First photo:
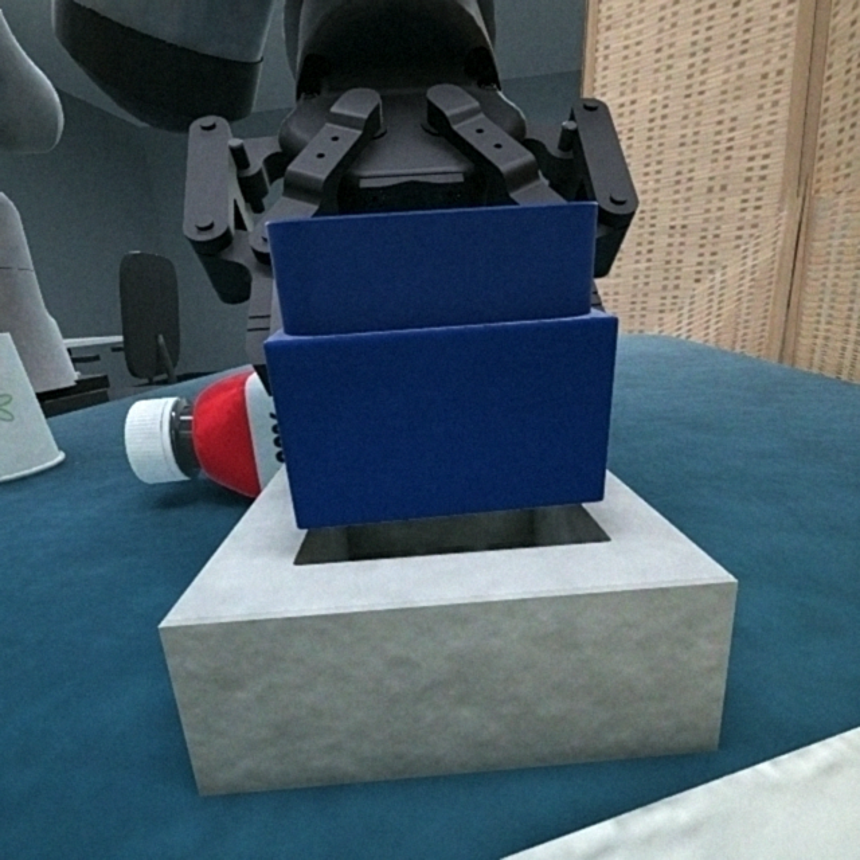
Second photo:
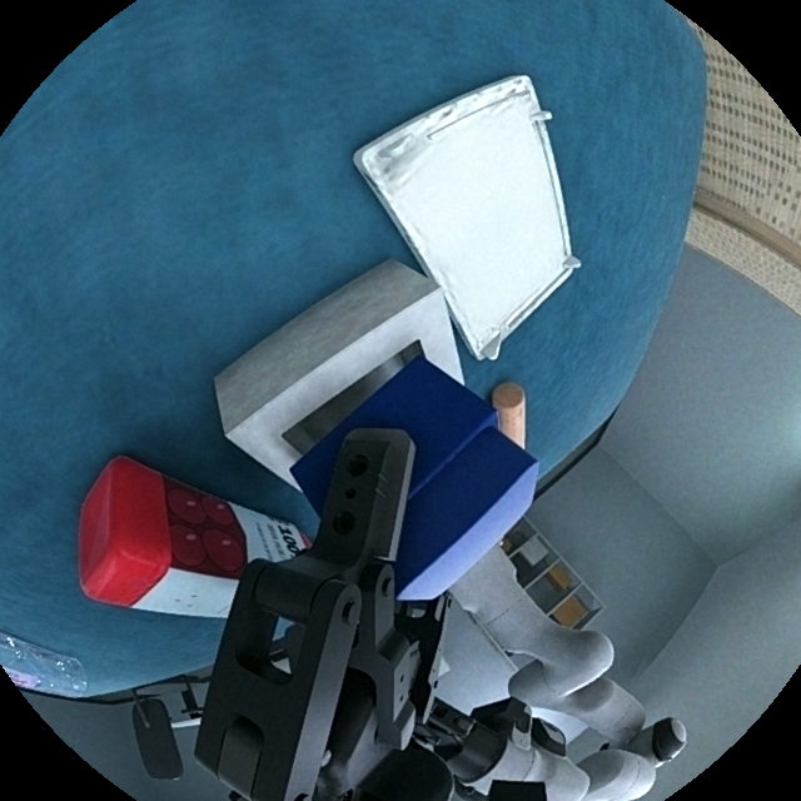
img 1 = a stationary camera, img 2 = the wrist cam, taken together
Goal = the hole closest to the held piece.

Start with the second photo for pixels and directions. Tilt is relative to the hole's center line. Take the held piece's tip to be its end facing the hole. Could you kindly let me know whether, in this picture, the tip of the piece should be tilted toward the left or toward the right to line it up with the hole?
The tip should be tilted toward the right.

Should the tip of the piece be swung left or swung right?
It should be swung right.

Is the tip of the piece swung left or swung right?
It's swung left.

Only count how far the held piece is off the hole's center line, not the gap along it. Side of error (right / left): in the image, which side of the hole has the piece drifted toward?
Left

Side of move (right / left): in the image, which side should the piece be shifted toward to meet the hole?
Right

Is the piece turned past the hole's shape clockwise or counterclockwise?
counterclockwise
